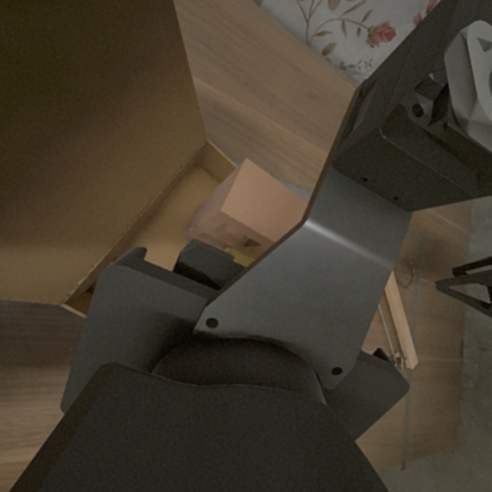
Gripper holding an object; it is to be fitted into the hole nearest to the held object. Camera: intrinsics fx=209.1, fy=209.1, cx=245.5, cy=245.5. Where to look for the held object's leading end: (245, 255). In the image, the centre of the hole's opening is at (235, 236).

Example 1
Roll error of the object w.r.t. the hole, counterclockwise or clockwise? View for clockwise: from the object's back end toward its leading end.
counterclockwise
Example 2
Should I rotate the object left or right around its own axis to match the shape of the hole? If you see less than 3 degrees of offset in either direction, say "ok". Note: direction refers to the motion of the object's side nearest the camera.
right
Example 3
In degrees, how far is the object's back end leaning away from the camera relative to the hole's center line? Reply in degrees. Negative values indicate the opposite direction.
11
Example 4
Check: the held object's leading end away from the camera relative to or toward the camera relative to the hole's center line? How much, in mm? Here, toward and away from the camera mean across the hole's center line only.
Can't tell exactly from this view: probably between 13.0 mm toward and 1.0 mm away. A closer look or another angle would help.
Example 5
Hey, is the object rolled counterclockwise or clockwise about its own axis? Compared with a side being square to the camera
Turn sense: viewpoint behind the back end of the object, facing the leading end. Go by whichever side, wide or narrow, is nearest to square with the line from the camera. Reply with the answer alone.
clockwise
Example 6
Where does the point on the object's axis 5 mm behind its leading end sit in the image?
(243, 261)
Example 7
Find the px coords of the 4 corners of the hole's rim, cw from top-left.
(211, 229), (224, 223), (262, 245), (244, 247)
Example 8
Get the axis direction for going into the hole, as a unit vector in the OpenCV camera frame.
[0.40, -0.89, 0.22]
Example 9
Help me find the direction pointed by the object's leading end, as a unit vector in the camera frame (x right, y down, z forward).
[0.42, -0.91, 0.03]
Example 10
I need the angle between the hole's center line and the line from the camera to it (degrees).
76 degrees
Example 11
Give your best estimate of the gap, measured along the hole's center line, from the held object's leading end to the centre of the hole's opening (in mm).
10.9 mm
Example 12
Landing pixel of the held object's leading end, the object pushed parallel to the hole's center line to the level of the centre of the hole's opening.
(251, 242)
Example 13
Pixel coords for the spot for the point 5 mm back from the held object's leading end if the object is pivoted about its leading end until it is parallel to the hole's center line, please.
(243, 261)
